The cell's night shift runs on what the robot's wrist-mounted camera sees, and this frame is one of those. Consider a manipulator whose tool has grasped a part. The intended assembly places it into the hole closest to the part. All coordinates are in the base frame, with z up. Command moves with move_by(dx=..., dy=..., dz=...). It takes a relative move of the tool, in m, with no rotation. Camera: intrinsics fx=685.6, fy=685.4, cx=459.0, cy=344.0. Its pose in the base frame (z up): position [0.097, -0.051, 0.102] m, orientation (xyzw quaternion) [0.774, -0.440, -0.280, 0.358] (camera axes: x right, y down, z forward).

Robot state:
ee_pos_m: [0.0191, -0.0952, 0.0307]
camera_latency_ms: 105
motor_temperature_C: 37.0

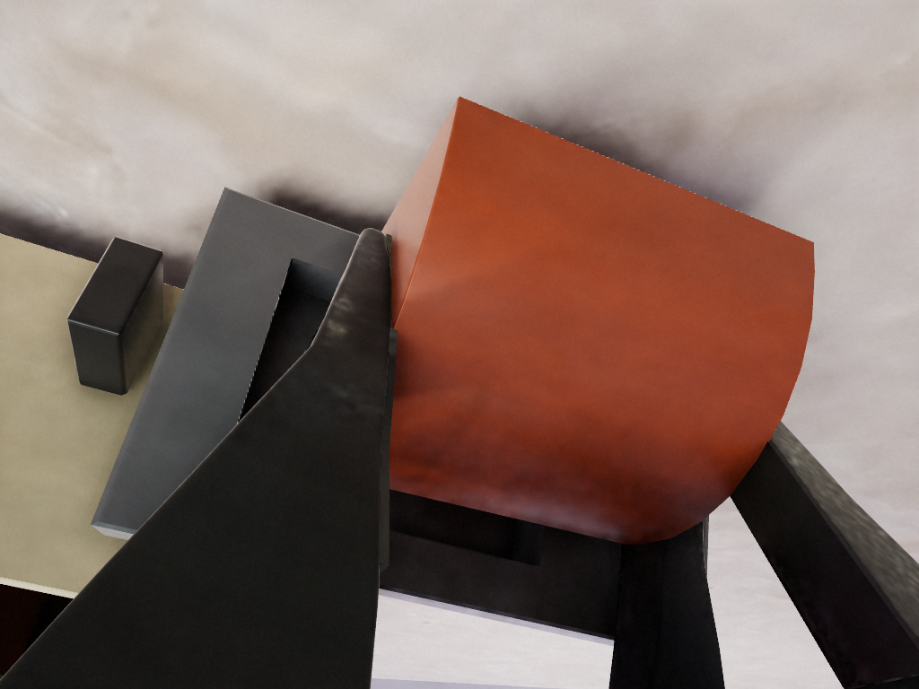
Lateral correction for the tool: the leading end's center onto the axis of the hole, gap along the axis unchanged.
move_by(dx=-0.0019, dy=0.0118, dz=0.0042)
